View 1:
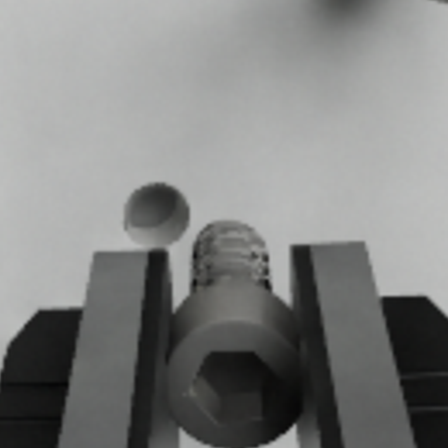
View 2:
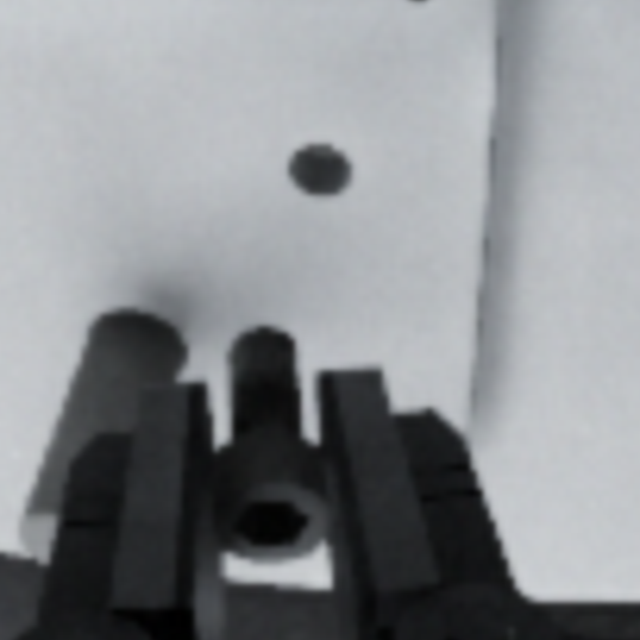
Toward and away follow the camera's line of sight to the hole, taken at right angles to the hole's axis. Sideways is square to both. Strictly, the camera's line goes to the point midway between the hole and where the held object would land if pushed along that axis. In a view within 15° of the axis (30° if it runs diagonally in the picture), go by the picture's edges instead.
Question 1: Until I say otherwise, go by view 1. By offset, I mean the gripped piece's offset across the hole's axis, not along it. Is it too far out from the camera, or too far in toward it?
Too far in toward the camera, 2.2 mm.
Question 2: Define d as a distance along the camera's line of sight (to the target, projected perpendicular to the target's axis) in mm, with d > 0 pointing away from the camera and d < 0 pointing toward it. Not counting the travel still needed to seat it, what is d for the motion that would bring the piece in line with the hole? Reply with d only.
2.2
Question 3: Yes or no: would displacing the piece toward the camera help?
No
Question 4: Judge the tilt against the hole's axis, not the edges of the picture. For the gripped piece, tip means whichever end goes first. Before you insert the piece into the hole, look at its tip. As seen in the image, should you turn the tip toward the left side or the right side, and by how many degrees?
The left side, 12 degrees
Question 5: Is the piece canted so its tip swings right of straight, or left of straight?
Right
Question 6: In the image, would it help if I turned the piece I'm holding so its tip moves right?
No
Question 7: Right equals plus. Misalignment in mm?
5.3 mm
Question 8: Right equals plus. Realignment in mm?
-5.3 mm
